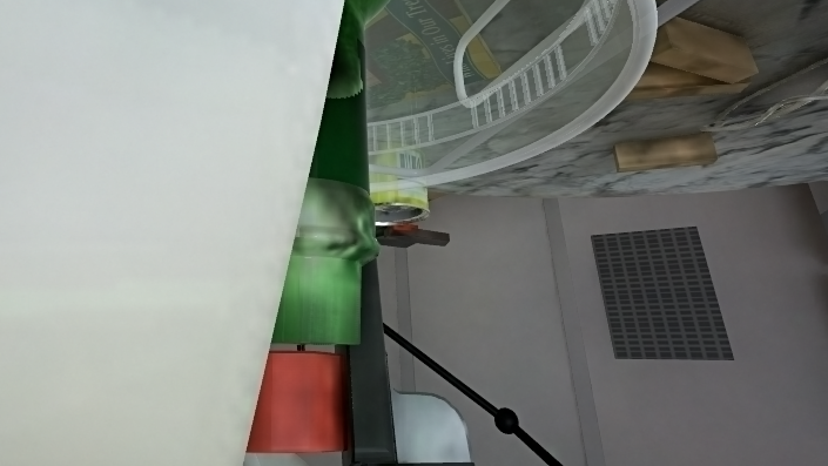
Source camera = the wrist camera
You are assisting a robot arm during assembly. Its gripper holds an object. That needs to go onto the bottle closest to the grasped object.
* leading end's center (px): (284, 357)
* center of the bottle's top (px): (300, 344)
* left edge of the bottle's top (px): (239, 343)
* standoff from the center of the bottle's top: 2.2 mm
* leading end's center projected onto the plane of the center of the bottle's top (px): (285, 344)
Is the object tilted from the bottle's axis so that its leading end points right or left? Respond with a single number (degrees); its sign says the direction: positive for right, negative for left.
-1
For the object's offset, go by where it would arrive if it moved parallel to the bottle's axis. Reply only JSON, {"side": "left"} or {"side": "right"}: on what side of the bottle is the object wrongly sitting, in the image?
{"side": "left"}
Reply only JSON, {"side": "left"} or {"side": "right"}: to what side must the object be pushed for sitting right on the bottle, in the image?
{"side": "right"}
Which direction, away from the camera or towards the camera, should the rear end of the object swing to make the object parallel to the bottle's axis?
away
